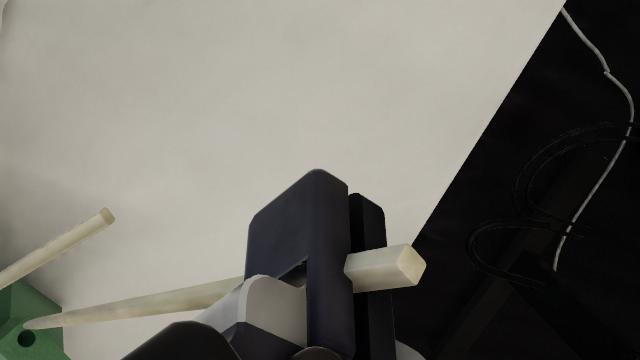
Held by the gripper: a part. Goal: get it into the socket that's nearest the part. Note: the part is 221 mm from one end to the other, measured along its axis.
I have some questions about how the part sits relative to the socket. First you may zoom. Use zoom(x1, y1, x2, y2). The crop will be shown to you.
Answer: zoom(0, 260, 100, 360)
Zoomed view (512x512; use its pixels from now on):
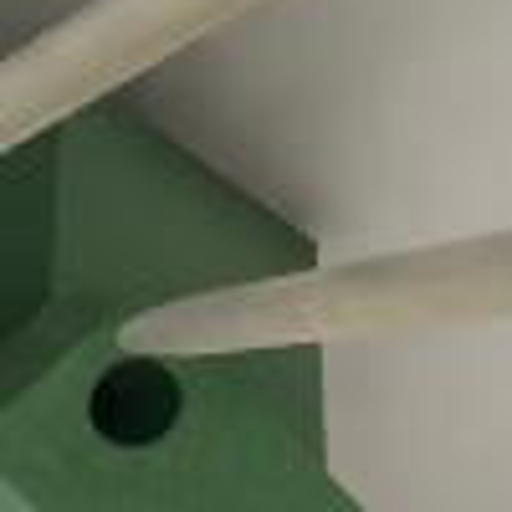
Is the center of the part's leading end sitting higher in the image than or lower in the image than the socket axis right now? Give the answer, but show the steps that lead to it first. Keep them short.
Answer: Leading end at [130, 335], socket at [135, 403]
Gap along the axis ≈ 0.2 mm
Pushed straight in, it lands at [129, 335]
Its miss has a component of 67.7 px toward the top of the picture
Scale that way ≈ 12.86 px/mm
Offset = 67.7 / 12.86 = 5.3 mm
=> higher
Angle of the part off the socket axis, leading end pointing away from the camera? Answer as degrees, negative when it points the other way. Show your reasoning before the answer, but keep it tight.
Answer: If it were straight, the part would be seen about 15° from end-on
It's seen about 14° from end-on
Its rear end leans 15 - 14 = 1° nearer to the camera, so its leading end points further from the camera
=> 1
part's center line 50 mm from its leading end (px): [322, 304]
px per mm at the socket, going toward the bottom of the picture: 12.9
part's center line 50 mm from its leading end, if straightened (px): [339, 299]
